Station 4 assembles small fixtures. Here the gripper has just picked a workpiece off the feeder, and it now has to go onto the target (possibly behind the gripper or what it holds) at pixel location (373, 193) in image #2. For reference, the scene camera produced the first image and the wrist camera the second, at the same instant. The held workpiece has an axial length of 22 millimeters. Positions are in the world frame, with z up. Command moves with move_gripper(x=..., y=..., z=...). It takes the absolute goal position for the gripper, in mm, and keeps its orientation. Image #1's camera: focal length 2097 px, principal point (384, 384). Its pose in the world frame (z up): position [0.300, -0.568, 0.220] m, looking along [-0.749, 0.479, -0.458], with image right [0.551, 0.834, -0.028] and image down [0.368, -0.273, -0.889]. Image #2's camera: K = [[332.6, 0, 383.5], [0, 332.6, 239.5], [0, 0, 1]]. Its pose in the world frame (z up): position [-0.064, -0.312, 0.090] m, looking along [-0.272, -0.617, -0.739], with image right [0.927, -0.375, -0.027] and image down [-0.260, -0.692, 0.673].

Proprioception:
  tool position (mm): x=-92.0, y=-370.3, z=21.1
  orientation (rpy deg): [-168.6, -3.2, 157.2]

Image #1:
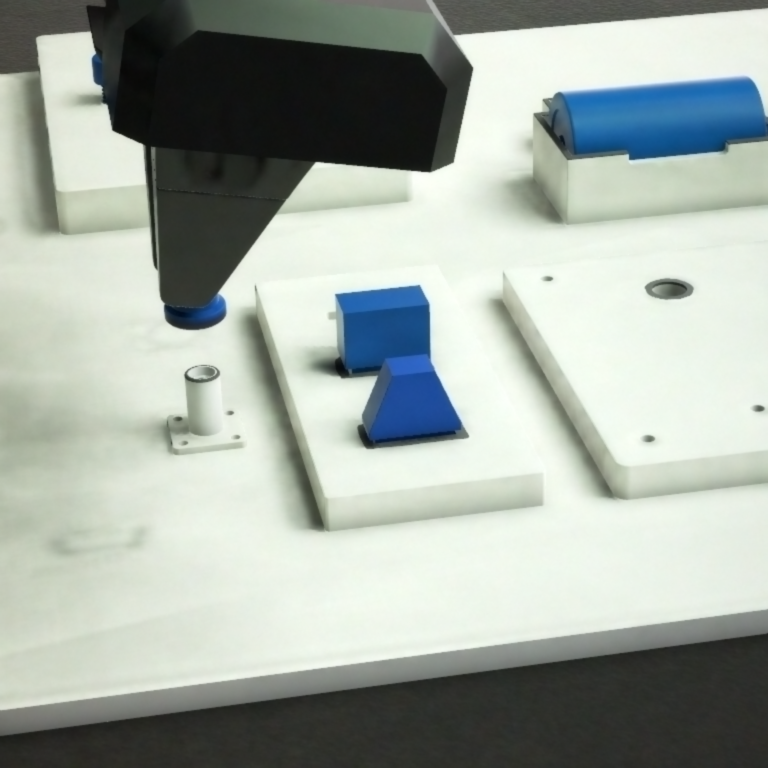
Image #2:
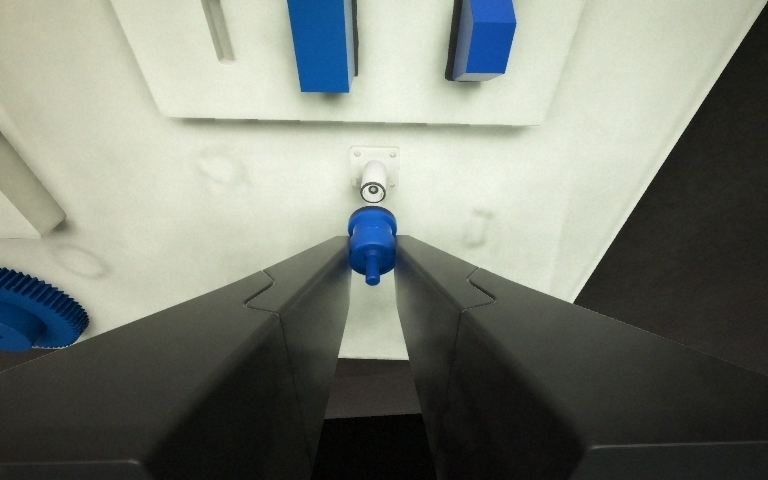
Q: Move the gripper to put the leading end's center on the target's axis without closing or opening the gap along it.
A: move_gripper(x=-92.4, y=-369.6, z=21.1)

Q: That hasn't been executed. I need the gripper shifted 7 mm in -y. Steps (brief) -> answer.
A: Now at x=-92.0, y=-370.3, z=21.1
Move by x=0.0, y=-7.0, z=0.0
x: -92.0 + 0.0 = -92.0
y: -370.3 - 7.0 = -377.3
z: 21.1 + 0.0 = 21.1
Final answer: move_gripper(x=-92.0, y=-377.3, z=21.1)
